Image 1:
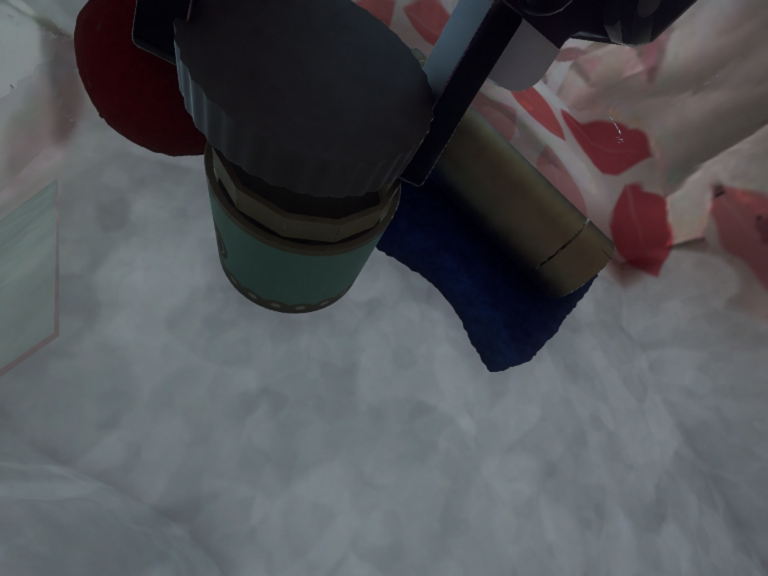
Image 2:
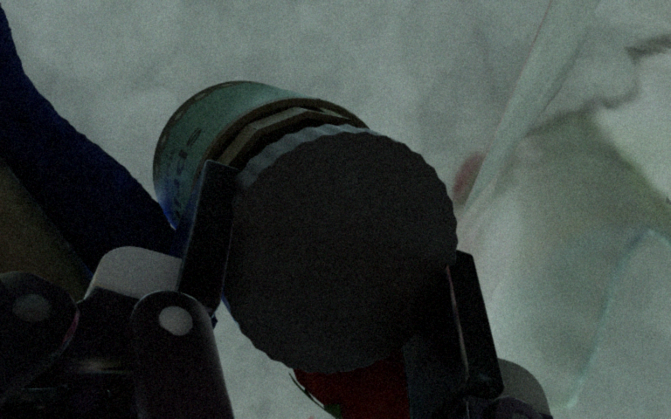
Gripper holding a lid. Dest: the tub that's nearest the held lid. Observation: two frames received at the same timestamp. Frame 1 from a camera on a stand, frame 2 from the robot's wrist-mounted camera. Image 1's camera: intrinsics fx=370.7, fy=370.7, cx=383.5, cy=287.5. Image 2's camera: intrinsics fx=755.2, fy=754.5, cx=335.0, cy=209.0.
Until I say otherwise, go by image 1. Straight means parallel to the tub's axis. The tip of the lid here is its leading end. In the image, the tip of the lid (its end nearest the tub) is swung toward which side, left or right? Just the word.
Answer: left
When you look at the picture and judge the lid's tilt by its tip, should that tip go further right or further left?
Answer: The tip should go further right.
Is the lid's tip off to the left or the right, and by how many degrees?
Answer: The left, 3°
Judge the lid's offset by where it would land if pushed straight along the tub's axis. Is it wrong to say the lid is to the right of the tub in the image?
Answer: Yes
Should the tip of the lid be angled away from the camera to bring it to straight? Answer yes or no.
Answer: yes
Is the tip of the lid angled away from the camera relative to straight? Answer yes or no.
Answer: no
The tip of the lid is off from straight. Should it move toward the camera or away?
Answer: away
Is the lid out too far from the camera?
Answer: Yes
